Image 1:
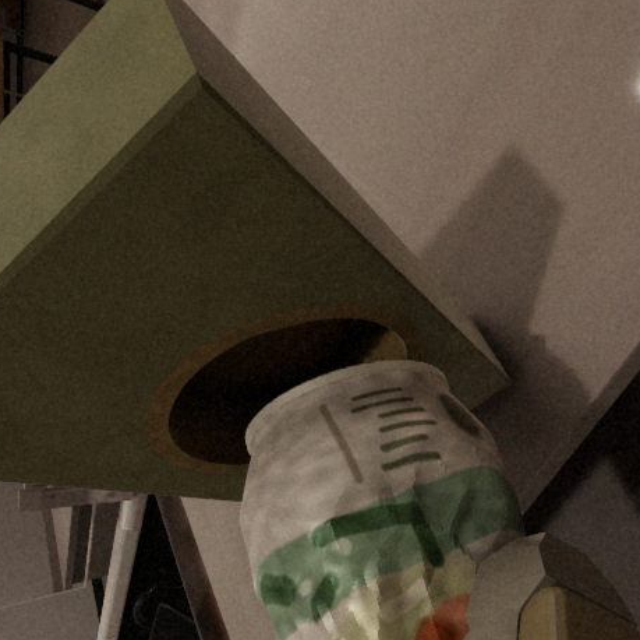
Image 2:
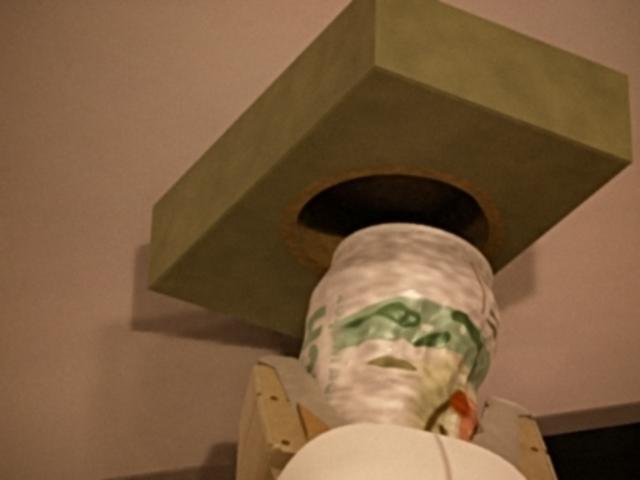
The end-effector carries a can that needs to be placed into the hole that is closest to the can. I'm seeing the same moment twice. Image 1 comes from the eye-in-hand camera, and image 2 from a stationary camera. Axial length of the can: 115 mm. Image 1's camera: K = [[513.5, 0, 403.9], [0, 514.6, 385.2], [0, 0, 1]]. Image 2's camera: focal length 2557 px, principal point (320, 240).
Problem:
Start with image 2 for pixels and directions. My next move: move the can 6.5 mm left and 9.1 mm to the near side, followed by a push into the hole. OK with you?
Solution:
Not yet. Tilt the can's back end 7° right and 3° to the far side, pivoting on its leading end. Then make that move, and slide it straight in.
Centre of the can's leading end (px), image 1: (349, 414)
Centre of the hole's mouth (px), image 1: (298, 400)
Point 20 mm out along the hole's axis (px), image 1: (323, 462)
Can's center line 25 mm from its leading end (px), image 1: (377, 503)
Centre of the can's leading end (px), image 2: (412, 270)
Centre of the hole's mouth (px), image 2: (393, 229)
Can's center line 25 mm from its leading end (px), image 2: (403, 331)
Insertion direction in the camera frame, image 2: [0.02, -0.84, 0.55]
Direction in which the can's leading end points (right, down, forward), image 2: [0.14, -0.80, 0.58]
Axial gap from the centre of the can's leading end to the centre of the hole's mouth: 10.5 mm
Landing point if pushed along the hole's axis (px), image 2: (412, 244)
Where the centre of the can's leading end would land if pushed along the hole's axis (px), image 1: (335, 383)

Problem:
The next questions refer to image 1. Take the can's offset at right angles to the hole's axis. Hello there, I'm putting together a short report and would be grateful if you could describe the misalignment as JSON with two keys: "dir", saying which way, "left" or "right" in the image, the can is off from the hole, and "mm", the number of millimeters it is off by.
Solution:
{"dir": "right", "mm": 11.2}

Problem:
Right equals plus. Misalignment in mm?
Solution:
11.2 mm
